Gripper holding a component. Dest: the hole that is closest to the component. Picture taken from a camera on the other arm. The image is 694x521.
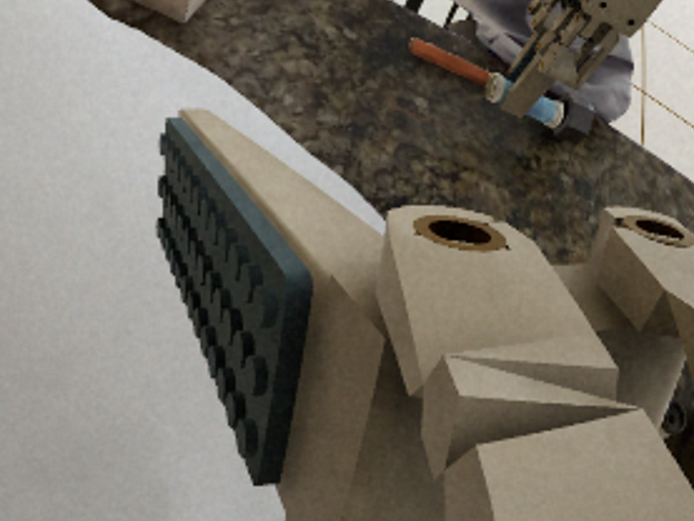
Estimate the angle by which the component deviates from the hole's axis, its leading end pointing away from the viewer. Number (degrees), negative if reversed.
6
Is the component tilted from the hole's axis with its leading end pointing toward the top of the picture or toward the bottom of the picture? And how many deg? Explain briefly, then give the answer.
Leading end at (556, 115)
50 mm back along its center line: (503, 91)
If it were straight, that would be at (500, 91)
The difference has a component of 1.2 px toward the top of the picture
At about 1.35 px/mm, that's 1.2 / 1.35 = 0.9 mm
Its back end leans asin(0.9 / 50) = 1° that way, so its leading end points toward the bottom of the picture
So: down, 1 deg
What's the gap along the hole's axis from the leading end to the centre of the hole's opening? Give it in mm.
2.7 mm
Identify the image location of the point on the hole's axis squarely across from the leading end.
(558, 111)
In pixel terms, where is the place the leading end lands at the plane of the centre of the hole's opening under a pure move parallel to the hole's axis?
(559, 117)
